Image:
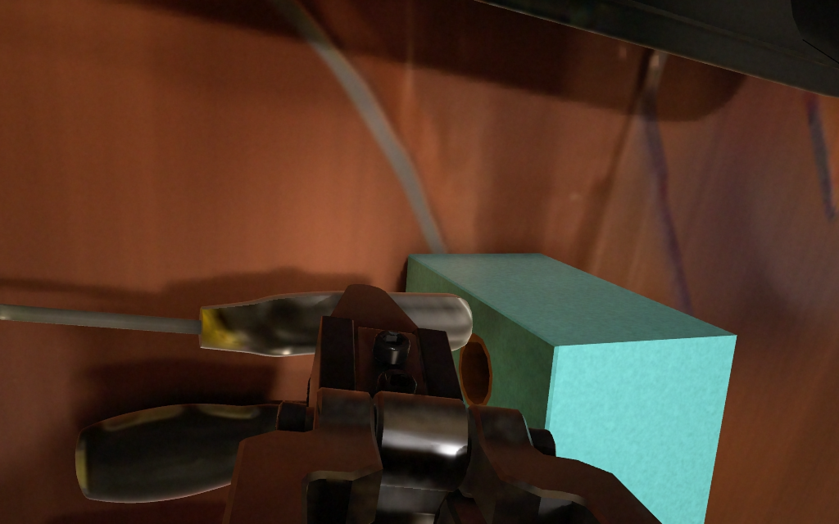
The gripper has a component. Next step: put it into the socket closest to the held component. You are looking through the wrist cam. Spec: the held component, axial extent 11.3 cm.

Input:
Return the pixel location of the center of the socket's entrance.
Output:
[474, 372]
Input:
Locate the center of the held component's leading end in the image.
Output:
[464, 322]
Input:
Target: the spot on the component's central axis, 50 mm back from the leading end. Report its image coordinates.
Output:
[230, 320]
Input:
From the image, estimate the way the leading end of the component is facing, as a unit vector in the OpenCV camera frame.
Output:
[0.92, 0.04, 0.39]
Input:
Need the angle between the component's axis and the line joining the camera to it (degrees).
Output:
63 deg
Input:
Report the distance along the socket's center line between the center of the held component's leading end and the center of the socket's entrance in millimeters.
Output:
7.1 mm
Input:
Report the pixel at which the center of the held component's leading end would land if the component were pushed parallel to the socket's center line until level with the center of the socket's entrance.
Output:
[493, 321]
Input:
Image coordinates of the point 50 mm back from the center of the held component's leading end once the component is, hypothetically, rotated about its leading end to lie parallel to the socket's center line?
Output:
[229, 333]
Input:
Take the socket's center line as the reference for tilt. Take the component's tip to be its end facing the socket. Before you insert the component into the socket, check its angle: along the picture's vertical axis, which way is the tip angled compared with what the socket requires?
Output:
Down
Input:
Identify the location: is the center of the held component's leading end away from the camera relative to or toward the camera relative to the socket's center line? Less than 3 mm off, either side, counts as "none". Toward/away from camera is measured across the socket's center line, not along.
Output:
Toward
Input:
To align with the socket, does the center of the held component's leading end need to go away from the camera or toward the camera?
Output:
Away
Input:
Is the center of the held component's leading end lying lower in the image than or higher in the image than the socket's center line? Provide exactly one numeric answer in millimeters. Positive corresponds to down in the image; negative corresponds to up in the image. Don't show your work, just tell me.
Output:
-11.2
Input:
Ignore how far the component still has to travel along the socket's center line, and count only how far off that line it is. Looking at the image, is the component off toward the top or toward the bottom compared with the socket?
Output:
It's off toward the top of the image.
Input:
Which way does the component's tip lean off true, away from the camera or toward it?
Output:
Away
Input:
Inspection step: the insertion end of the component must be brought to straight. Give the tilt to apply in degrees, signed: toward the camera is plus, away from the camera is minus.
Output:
2°
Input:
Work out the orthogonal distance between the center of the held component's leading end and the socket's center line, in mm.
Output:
16.0 mm
